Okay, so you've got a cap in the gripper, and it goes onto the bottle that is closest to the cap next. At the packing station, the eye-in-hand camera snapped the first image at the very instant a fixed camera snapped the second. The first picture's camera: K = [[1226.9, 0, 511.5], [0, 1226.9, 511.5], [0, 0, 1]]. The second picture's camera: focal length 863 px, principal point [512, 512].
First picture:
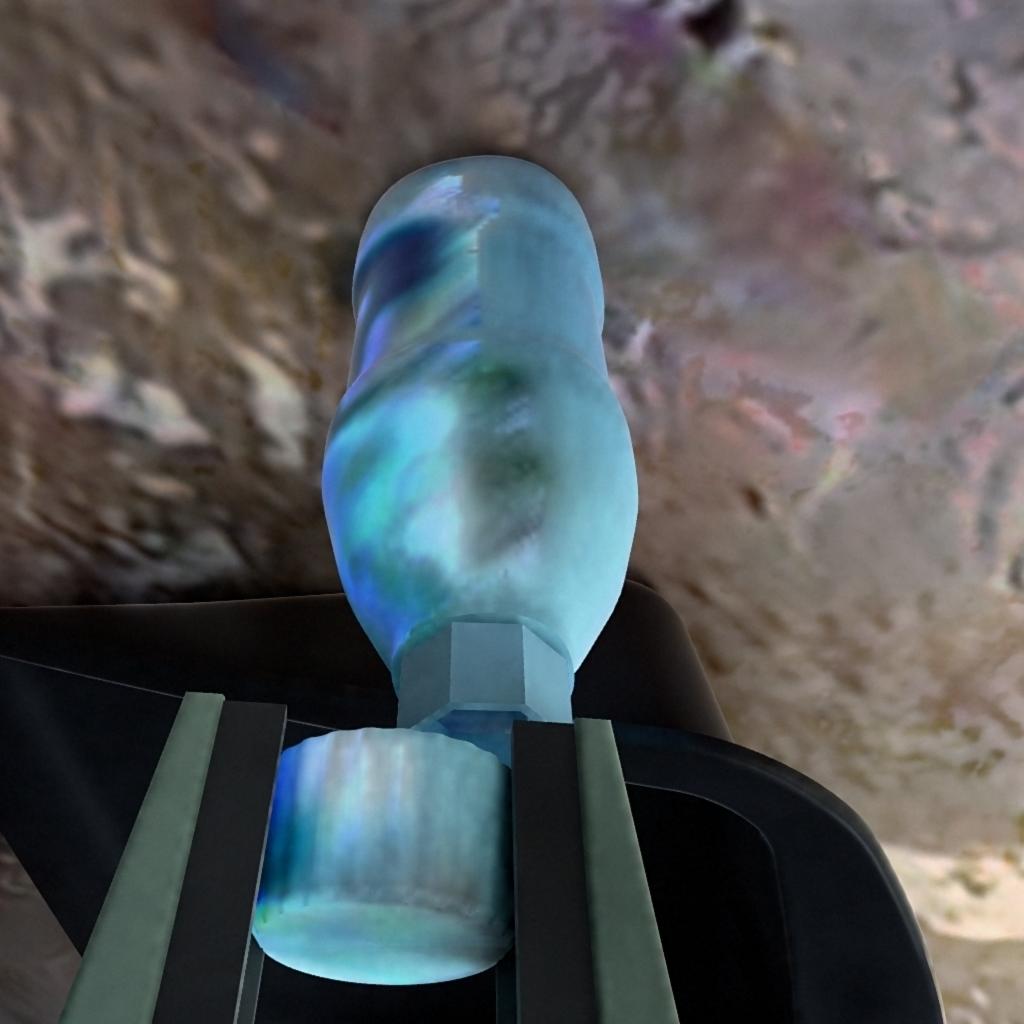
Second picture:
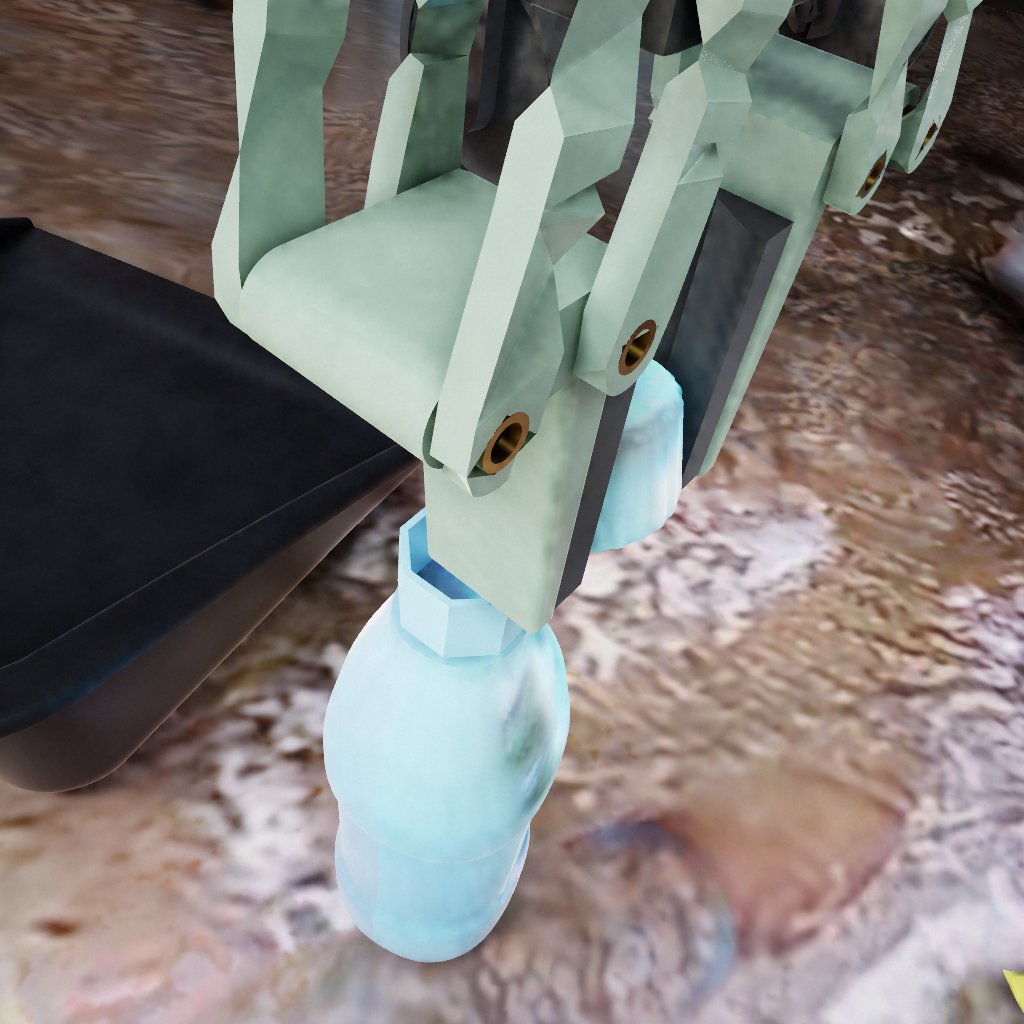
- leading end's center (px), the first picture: [393, 787]
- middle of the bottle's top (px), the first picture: [483, 764]
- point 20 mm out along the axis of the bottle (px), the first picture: [483, 884]
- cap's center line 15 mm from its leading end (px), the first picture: [384, 905]
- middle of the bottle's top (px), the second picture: [471, 547]
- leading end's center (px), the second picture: [583, 491]
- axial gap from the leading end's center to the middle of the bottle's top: 15 mm
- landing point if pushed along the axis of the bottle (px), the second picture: [568, 548]
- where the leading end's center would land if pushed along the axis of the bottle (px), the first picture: [400, 698]
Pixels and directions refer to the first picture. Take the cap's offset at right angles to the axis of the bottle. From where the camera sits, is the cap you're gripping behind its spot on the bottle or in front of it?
In front
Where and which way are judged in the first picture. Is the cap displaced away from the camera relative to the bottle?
No
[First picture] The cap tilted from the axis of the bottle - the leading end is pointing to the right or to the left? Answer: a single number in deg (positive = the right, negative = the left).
1
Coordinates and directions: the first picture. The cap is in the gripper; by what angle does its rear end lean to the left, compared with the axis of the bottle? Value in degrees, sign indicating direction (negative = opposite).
1
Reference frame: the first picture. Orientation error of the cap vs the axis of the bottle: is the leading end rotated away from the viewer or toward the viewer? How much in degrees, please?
toward, 15 deg
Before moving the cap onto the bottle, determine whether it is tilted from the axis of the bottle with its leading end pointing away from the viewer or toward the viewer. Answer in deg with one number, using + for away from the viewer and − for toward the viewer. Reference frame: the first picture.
-15
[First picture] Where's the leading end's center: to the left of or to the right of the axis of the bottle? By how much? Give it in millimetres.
left, 12 mm
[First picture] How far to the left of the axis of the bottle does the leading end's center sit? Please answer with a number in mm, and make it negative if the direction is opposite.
12
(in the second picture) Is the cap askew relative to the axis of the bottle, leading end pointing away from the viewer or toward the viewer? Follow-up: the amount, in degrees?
toward, 8 deg
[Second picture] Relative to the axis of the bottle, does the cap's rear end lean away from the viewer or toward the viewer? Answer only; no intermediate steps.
away
